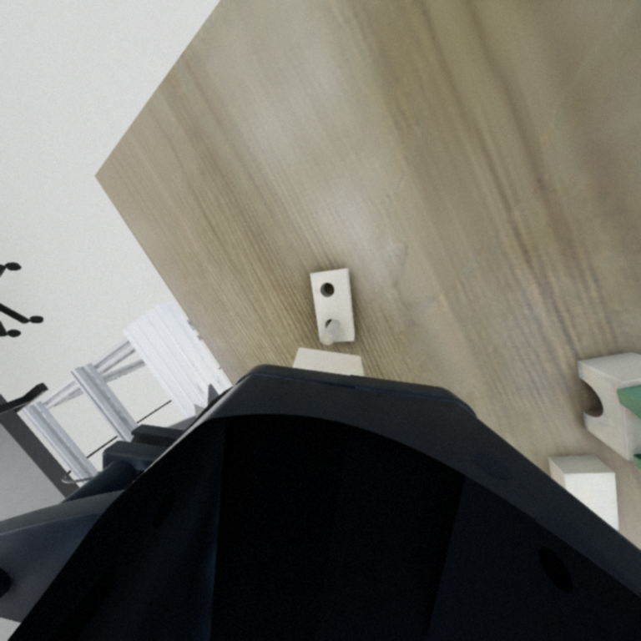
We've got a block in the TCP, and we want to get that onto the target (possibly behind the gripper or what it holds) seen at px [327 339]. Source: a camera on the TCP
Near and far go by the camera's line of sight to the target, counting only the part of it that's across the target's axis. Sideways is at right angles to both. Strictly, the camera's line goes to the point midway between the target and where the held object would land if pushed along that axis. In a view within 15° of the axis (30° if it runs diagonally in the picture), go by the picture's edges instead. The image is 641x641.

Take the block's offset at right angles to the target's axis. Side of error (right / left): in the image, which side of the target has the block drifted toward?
Right
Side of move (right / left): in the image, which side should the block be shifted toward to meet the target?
Left
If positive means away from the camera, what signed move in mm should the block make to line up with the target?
-2.0 mm
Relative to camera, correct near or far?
Near
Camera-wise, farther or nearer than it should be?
Farther
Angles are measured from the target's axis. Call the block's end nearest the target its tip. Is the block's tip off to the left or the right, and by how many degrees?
The left, 11.2°
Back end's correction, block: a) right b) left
b
